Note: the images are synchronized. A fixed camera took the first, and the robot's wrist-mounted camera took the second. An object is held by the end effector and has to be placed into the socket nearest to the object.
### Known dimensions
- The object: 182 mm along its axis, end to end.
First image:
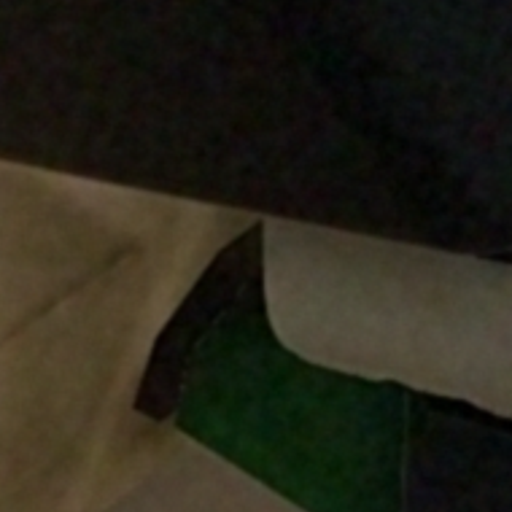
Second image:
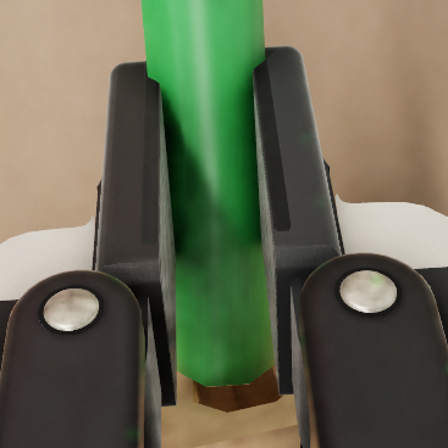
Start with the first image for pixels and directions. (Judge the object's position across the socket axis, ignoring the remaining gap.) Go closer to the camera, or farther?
Closer.
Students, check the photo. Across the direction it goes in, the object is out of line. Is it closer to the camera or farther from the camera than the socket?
Farther
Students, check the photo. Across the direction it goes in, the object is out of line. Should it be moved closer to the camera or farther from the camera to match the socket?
Closer
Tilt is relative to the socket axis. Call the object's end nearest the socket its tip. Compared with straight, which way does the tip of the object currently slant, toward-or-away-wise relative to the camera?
Away from the camera
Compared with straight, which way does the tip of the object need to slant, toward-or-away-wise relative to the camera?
Toward the camera
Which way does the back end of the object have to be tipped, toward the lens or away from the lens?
Away from the lens
